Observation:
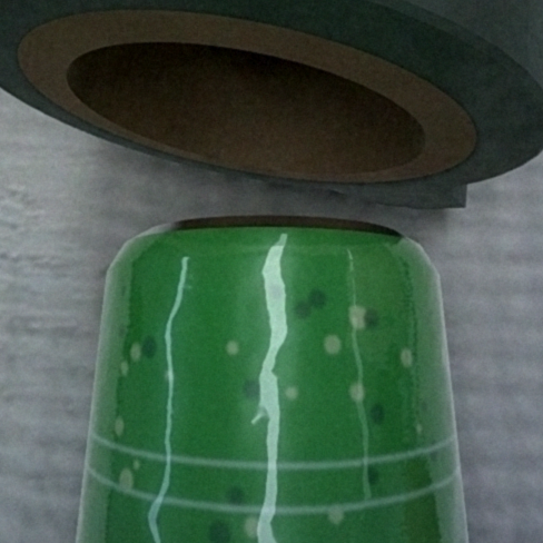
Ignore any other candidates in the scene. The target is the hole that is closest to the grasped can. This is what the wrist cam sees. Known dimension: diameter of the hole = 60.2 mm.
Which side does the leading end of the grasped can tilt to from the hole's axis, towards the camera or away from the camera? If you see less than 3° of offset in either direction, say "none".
Away
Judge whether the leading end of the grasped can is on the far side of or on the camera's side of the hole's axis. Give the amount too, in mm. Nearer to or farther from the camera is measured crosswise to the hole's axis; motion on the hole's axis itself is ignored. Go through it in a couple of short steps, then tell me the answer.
Leading end at [271, 239], hole at [245, 127]
Gap along the axis ≈ 17.4 mm
Pushed straight in, it lands at [287, 148]
Its miss has a component of 13.1 px away from the camera
Scale that way ≈ 1.51 px/mm
Offset = 13.1 / 1.51 = 8.7 mm
So: 8.7 mm to the far side
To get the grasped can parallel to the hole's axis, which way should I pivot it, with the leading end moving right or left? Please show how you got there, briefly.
Leading end at [271, 239]
30 mm back along its center line: [271, 427]
If it were straight, that would be at [240, 420]
The difference has a component of 29.8 px right
At about 6.12 px/mm, that's 29.8 / 6.12 = 4.9 mm
Its rear end leans asin(4.9 / 30) = 9° that way, so its leading end points left
So: Right
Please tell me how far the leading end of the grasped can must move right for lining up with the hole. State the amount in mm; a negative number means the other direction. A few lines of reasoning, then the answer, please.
Leading end at [271, 239], hole at [245, 127]
Gap along the axis ≈ 17.4 mm
Pushed straight in, it lands at [287, 148]
Its miss has a component of 45.3 px right
Scale that way ≈ 5.46 px/mm
Offset = 45.3 / 5.46 = 8.3 mm
So: -8.3
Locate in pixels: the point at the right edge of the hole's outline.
[415, 158]
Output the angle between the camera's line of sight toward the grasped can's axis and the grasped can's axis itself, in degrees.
82
